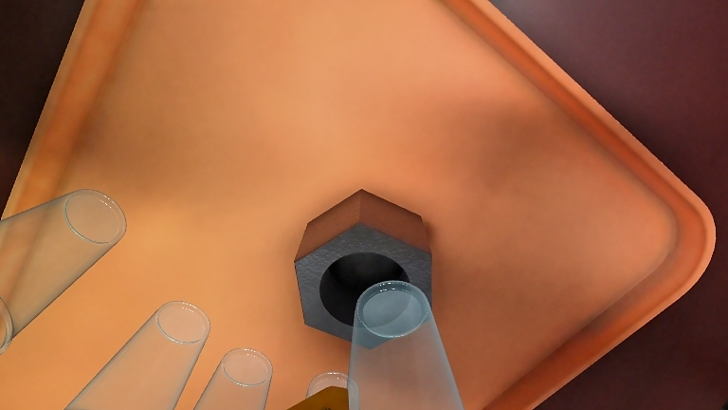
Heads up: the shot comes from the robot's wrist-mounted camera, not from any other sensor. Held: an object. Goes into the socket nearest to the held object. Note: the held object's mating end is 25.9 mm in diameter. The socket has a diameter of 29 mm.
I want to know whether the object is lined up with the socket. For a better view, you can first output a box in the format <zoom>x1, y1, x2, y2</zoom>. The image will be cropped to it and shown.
<zoom>230, 130, 510, 410</zoom>
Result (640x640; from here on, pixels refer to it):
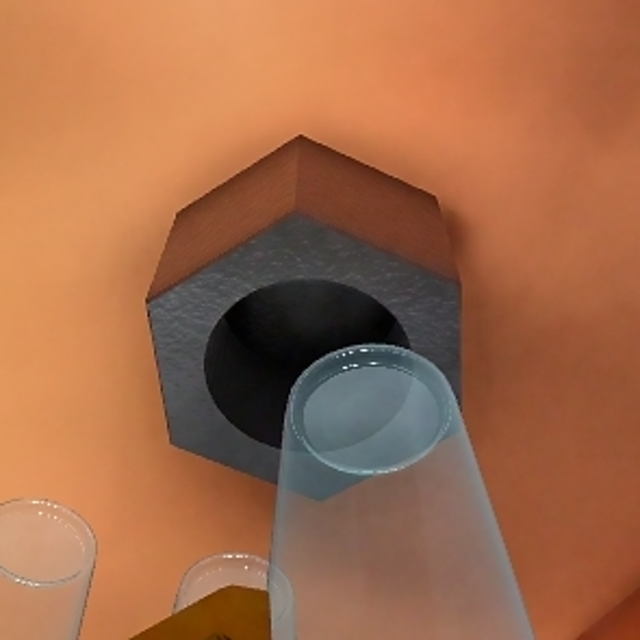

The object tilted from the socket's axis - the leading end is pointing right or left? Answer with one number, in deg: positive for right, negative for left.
-1

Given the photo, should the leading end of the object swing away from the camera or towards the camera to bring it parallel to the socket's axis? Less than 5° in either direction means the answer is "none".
none

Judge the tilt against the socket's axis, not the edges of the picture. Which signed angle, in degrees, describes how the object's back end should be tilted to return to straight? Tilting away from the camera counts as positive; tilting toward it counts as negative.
-3°

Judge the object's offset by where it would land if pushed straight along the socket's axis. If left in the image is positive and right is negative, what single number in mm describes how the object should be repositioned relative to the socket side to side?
+8.4 mm

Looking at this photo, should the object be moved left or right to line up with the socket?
It should be moved left.

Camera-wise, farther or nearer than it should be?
Farther
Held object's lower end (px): (370, 411)
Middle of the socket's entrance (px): (308, 369)
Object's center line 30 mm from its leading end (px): (391, 606)
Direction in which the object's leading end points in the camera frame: [-0.01, -0.44, 0.90]
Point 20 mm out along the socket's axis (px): (305, 473)
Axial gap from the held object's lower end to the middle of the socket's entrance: 0.23 cm
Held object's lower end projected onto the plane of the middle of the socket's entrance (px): (369, 401)
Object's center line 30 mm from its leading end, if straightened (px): (384, 595)
